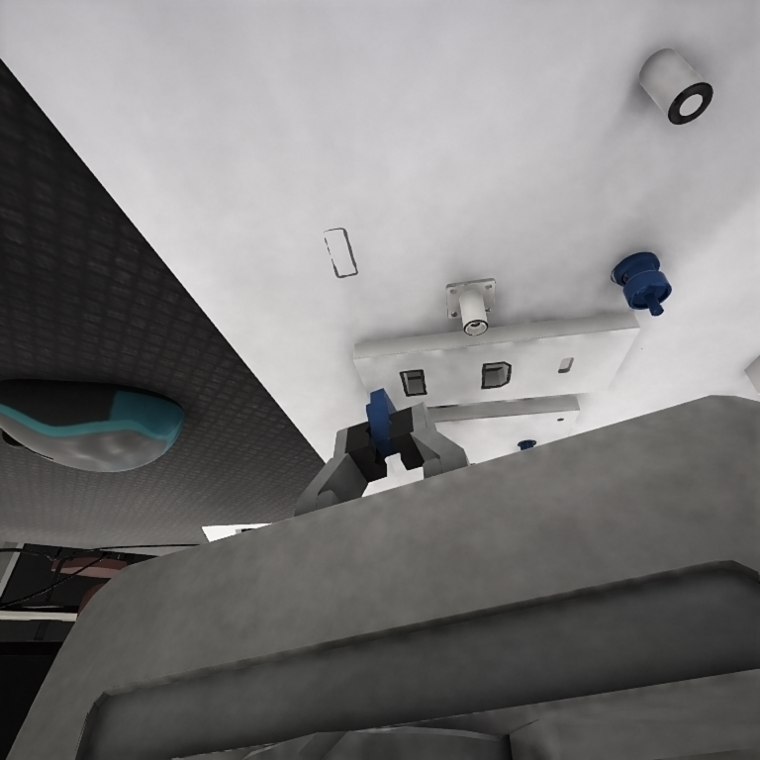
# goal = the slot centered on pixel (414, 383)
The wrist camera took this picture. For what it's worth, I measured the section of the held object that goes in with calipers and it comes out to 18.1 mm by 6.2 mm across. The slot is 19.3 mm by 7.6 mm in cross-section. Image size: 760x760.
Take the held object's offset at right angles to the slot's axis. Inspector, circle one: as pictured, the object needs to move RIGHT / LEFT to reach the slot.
Right

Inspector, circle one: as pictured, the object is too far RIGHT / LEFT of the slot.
Left

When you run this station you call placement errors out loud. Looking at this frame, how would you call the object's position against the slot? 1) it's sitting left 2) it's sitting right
1

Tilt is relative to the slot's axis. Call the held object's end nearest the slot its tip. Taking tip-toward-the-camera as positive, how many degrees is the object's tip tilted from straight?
-21 degrees

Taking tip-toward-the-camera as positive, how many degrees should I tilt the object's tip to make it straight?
21 degrees

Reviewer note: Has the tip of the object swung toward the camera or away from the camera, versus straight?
The tip has swung 21° away from the camera.

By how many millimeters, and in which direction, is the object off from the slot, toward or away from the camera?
4.0 mm toward the camera

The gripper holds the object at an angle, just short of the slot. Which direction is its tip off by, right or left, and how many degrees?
Left, 3 degrees

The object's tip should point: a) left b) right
b

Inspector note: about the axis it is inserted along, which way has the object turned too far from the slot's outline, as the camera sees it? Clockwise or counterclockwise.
counterclockwise

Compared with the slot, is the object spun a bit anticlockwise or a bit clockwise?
anticlockwise
